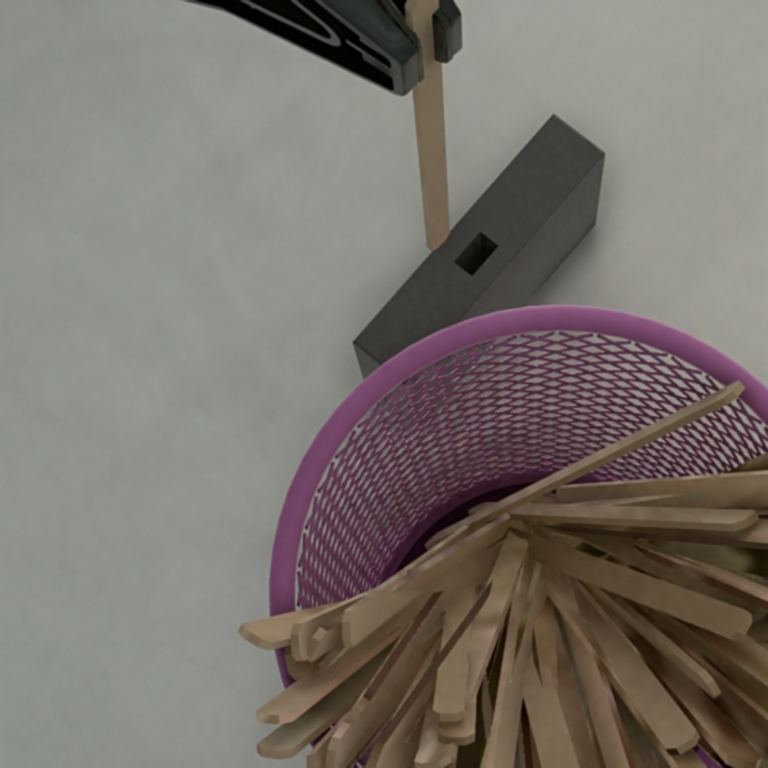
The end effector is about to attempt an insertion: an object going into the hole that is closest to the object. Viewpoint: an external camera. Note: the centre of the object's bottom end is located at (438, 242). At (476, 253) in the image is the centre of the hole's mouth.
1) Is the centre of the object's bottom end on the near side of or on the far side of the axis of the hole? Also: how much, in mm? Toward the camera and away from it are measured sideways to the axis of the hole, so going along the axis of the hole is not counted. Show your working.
Lower end at (438, 242), hole at (476, 253)
Gap along the axis ≈ 24.4 mm
Pushed straight in, it lands at (442, 282)
Its miss has a component of 25.3 px to the near side
Scale that way ≈ 4.92 px/mm
Offset = 25.3 / 4.92 = 5.1 mm
Answer: Near side, 5.1 mm
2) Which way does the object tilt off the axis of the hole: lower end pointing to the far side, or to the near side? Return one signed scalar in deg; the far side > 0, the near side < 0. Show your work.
Lower end at (438, 242)
50 mm back along its center line: (432, 149)
If it were straight, that would be at (427, 140)
The difference has a component of 10.1 px to the near side
At about 6.04 px/mm, that's 10.1 / 6.04 = 1.7 mm
Its top leans asin(1.7 / 50) = 2° that way, so its lower end points to the far side
Answer: 2
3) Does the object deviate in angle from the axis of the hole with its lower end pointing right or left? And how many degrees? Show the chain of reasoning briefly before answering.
Lower end at (438, 242)
50 mm back along its center line: (432, 149)
If it were straight, that would be at (427, 140)
The difference has a component of 4.2 px right
At about 6.44 px/mm, that's 4.2 / 6.44 = 0.7 mm
Its top leans asin(0.7 / 50) = 1° that way, so its lower end points left
Answer: Left, 1°
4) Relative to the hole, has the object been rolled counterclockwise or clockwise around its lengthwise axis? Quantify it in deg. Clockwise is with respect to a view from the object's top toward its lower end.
Clockwise, 4°
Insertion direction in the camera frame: [0.06, 0.24, 0.97]
